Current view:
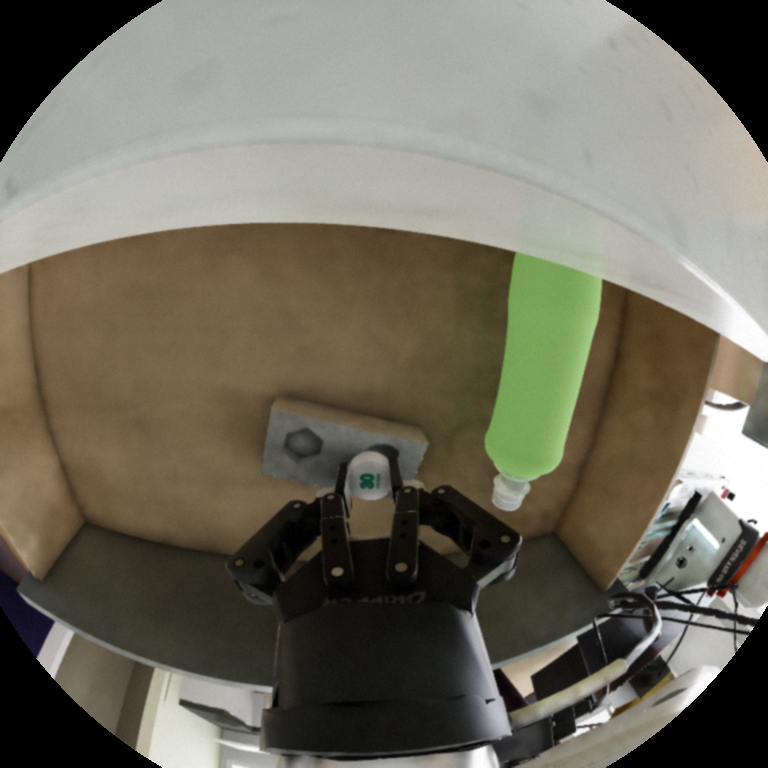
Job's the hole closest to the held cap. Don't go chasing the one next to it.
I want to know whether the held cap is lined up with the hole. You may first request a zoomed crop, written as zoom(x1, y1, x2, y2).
zoom(320, 410, 420, 510)
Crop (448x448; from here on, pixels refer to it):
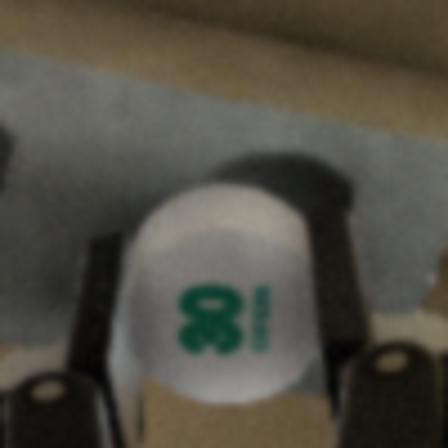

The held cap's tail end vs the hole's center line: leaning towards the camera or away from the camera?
Towards

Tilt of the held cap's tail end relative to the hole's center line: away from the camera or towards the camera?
Towards

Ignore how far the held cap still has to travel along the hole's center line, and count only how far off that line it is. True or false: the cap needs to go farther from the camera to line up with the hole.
False

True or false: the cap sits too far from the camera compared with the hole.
True

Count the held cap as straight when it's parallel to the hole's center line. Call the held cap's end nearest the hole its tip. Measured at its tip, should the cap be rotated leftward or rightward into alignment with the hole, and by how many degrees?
Leftward, 4°

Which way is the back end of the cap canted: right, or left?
It's canted left.

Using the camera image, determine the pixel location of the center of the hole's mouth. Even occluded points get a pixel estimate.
(267, 236)

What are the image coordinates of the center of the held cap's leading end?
(225, 272)

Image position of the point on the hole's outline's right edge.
(363, 214)

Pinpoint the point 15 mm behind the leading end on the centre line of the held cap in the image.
(226, 317)

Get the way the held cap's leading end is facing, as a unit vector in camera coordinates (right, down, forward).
[-0.06, -0.18, 0.98]

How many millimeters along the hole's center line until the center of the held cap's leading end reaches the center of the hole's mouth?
5 mm

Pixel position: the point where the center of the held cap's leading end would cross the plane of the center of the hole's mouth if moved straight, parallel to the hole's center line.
(221, 254)

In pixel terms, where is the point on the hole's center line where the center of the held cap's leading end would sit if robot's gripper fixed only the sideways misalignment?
(272, 253)

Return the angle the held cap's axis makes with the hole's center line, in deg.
9 degrees
